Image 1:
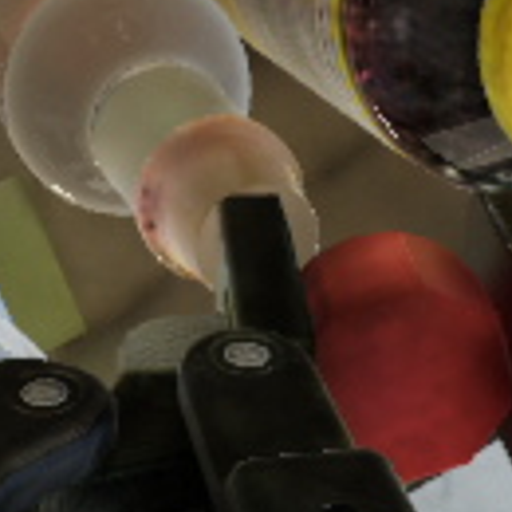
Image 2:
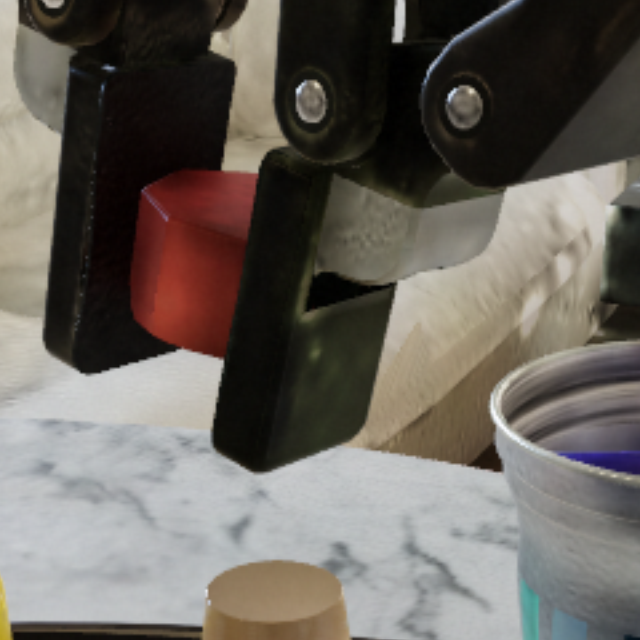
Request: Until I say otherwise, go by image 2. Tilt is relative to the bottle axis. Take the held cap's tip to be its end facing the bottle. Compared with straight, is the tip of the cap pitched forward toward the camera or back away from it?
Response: The tip is pitched back away from the camera.
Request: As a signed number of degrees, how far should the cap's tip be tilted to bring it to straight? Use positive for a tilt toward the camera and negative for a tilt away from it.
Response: +4°
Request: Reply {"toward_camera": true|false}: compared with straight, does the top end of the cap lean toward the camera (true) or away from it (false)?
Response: {"toward_camera": true}
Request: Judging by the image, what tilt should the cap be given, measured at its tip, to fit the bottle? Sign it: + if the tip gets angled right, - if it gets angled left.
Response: 11°
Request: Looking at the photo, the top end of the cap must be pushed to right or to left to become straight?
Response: left
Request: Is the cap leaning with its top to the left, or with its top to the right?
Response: Top to the right
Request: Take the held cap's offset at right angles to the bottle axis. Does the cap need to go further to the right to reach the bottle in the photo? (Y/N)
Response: Y
